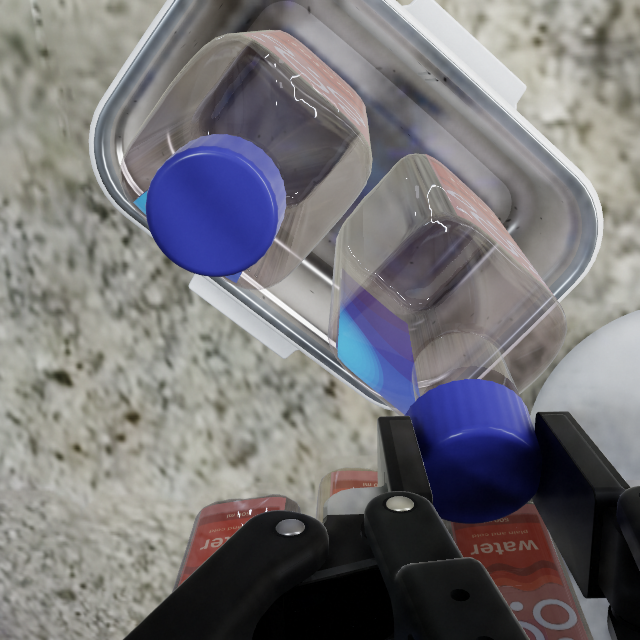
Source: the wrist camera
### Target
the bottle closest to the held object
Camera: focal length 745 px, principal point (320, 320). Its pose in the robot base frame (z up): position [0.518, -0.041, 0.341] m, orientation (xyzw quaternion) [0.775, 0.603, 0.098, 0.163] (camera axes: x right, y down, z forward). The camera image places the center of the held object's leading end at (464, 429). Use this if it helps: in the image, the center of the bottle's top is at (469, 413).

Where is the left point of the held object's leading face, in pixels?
(402, 444)
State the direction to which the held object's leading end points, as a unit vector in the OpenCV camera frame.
[0.00, -0.55, 0.84]
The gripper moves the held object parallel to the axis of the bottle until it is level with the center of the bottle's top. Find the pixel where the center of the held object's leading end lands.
(461, 416)
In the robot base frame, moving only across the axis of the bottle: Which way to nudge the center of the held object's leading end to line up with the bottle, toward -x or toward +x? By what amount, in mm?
-x, 0.5 mm
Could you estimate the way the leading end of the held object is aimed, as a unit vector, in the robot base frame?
[-0.21, 0.01, -0.98]
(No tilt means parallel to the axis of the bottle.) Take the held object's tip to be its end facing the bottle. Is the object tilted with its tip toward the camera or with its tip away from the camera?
It's tilted 12° with its tip toward the camera.
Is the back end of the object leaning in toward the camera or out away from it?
away
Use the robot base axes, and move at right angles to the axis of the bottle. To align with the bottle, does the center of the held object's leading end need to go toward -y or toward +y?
+y
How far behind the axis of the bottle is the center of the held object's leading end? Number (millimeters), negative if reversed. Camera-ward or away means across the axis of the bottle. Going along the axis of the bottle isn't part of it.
0.3
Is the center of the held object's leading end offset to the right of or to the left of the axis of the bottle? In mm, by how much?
left, 2.2 mm
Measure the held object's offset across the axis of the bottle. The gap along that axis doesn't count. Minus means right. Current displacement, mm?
2.2 mm
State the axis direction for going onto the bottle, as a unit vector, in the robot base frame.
[0.00, 0.00, -1.00]
